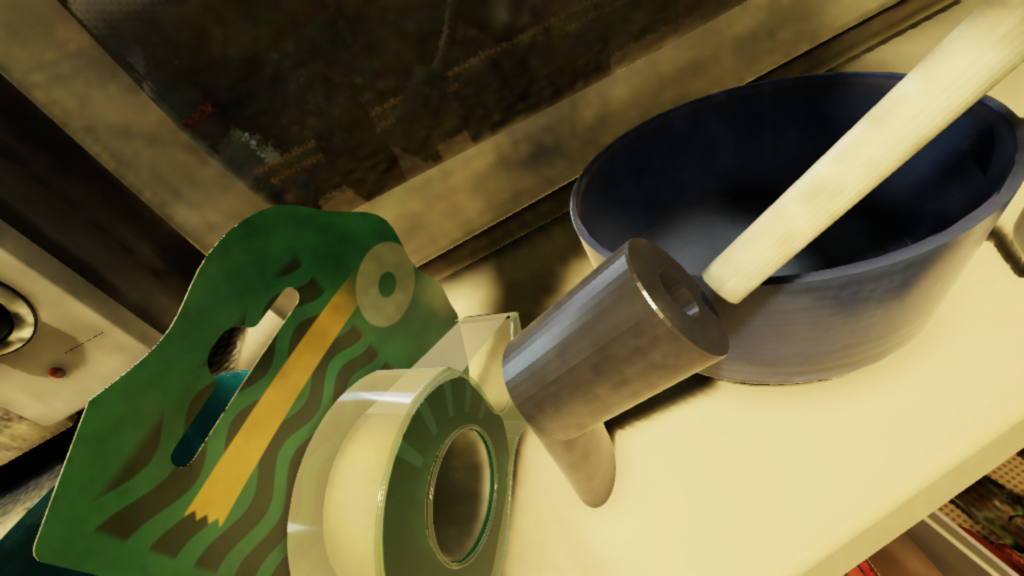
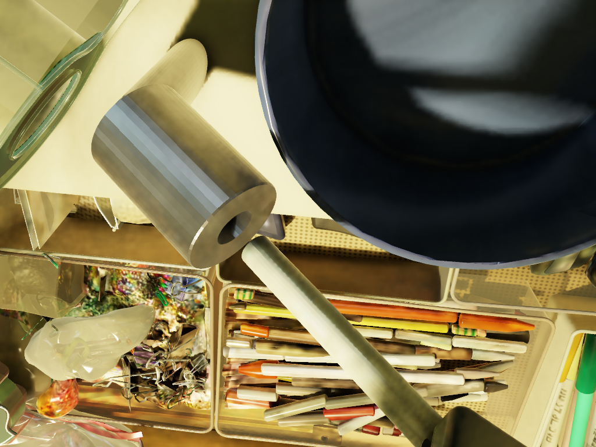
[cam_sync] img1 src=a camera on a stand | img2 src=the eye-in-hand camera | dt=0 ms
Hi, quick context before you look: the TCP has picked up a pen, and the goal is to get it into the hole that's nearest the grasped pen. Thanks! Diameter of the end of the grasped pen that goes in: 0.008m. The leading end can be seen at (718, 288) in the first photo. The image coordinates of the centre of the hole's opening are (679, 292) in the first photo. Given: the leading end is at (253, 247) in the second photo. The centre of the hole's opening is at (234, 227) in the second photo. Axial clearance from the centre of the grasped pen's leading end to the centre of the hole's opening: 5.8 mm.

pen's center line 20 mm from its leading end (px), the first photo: (818, 197)
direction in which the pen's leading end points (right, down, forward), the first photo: [-0.47, 0.69, 0.55]
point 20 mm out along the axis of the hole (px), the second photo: (291, 285)
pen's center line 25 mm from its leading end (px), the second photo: (321, 318)
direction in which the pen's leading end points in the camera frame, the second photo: [-0.63, -0.62, 0.46]
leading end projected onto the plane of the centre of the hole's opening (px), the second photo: (238, 231)
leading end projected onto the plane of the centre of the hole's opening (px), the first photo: (691, 306)

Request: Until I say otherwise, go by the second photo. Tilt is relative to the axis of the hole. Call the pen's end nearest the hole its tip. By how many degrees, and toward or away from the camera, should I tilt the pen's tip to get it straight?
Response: 9 degrees, toward the camera.

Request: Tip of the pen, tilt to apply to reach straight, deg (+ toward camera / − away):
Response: 9°

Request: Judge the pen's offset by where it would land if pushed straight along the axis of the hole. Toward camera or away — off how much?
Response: 3 mm away from the camera.

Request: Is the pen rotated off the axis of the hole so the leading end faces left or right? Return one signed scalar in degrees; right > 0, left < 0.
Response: 1

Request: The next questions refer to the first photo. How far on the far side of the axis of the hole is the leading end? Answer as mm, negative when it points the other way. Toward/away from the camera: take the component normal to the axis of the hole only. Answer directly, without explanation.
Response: 0
